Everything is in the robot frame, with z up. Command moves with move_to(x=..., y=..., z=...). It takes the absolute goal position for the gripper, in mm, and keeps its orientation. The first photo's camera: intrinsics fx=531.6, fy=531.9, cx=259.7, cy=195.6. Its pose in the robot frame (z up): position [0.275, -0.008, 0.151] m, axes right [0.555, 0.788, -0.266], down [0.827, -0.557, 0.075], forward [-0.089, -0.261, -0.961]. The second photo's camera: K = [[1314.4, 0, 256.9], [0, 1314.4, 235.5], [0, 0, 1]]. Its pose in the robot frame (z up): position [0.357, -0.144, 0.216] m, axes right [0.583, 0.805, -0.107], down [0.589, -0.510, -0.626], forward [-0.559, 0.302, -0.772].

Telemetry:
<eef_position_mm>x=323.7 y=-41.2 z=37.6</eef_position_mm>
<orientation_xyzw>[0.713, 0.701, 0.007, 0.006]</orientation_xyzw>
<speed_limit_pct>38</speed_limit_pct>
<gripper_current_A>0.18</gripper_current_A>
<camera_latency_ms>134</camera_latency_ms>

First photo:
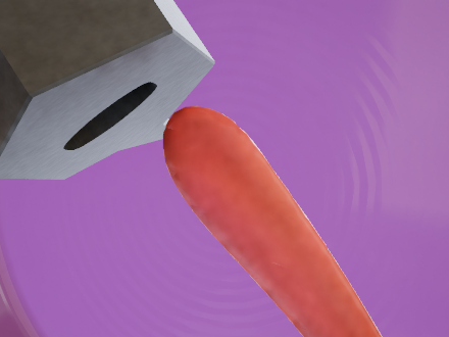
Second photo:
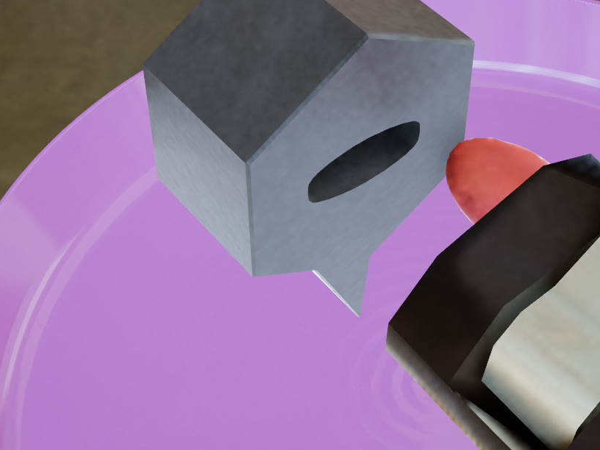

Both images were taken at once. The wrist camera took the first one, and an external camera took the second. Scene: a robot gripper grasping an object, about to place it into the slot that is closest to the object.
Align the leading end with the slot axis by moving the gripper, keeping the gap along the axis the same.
move_to(x=323.7, y=-55.0, z=36.0)
